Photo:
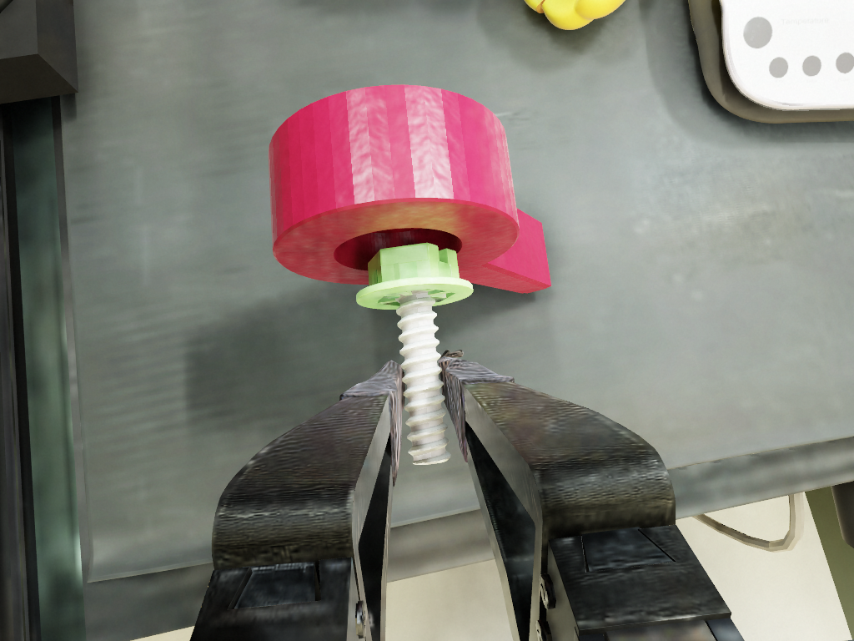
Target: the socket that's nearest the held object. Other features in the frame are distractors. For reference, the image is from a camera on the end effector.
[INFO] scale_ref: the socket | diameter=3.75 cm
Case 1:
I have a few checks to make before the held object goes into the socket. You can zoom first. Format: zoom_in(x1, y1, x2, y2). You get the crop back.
zoom_in(230, 100, 640, 510)
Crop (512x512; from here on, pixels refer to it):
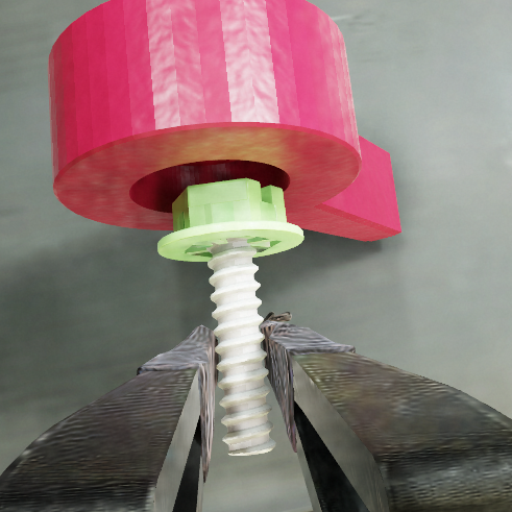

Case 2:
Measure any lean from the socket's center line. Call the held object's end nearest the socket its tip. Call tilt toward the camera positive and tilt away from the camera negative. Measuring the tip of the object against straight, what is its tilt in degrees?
+2°

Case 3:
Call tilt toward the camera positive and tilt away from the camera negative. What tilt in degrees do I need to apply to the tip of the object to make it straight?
-2°

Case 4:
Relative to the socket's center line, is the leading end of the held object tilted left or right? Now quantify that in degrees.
0°

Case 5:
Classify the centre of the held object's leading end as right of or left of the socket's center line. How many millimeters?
right, 3.6 mm

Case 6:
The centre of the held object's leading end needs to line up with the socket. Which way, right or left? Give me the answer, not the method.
left

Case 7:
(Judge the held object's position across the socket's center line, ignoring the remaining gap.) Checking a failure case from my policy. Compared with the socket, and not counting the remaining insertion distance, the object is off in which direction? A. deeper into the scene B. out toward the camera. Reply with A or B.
A

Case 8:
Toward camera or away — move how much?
3.1 mm toward the camera.
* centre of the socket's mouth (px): x=210, y=190
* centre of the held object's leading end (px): x=226, y=195
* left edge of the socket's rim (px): x=130, y=197
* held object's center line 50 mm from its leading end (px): x=246, y=408

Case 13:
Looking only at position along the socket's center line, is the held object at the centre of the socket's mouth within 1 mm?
yes
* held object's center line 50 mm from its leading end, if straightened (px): x=247, y=408
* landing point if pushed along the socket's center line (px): x=226, y=193
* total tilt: 2°
